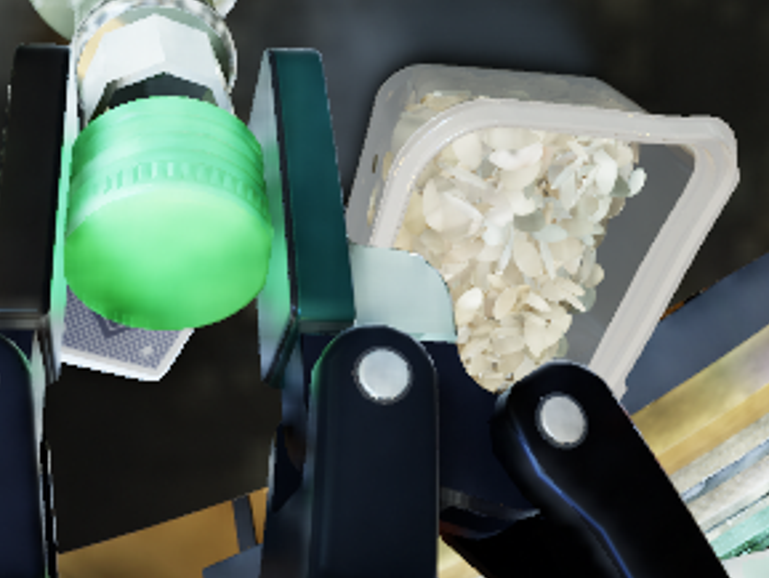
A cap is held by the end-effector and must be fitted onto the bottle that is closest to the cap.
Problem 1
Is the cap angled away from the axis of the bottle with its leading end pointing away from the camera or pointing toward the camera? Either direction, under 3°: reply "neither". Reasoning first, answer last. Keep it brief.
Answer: If it were straight, the cap would be seen about 36° from end-on
It's seen about 41° from end-on
Its back end leans 41 - 36 = 5° away from the camera, so its leading end points toward the camera
=> toward
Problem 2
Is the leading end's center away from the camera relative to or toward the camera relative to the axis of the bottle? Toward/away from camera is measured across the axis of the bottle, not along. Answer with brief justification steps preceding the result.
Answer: Leading end at (165, 169), bottle at (161, 129)
Gap along the axis ≈ 6.6 mm
Pushed straight on, it lands at (160, 141)
Its miss has a component of 11.4 px away from the camera
Scale that way ≈ 6.21 px/mm
Offset = 11.4 / 6.21 = 1.8 mm
=> away
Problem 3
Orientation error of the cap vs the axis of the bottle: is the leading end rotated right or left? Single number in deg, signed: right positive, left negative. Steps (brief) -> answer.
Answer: Leading end at (165, 169)
10 mm back along its center line: (167, 224)
If it were straight, that would be at (172, 218)
The difference has a component of 5.6 px left
At about 8.35 px/mm, that's 5.6 / 8.35 = 0.7 mm
Its back end leans asin(0.7 / 10) = 4° that way, so its leading end points right
=> +4
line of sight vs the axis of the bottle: 33°
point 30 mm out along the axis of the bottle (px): (184, 283)
